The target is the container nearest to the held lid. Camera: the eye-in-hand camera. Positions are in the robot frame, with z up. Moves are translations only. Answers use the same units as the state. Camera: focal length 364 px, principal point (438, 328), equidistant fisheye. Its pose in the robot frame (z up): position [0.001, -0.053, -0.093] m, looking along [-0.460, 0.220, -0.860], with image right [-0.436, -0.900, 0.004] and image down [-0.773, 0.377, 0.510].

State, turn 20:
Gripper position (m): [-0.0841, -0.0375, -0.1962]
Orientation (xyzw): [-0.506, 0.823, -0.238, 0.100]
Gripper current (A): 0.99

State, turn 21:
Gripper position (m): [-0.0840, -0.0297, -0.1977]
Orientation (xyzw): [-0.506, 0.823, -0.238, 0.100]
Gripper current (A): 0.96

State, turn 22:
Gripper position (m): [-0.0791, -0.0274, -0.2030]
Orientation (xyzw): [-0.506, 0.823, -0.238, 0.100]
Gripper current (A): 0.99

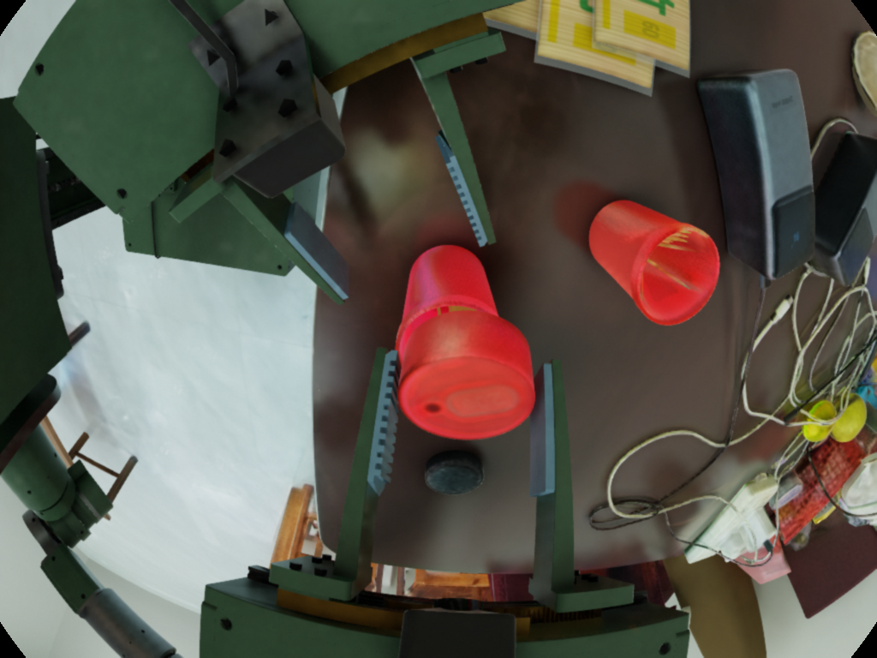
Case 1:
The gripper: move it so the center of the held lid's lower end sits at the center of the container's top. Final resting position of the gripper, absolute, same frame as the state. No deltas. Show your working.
Now at [-0.0791, -0.0274, -0.2030]
Move by [0.0023, 0.0054, -0.0054]
x: -0.0791 + 0.0023 = -0.0768
y: -0.0274 + 0.0054 = -0.0220
z: -0.2030 - 0.0054 = -0.2084
Final answer: [-0.0768, -0.0220, -0.2084]
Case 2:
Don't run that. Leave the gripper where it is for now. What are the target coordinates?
[-0.0791, -0.0274, -0.2030]
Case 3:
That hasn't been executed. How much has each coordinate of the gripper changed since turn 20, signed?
[0.0050, 0.0101, -0.0068]
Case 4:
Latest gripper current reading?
0.99 A
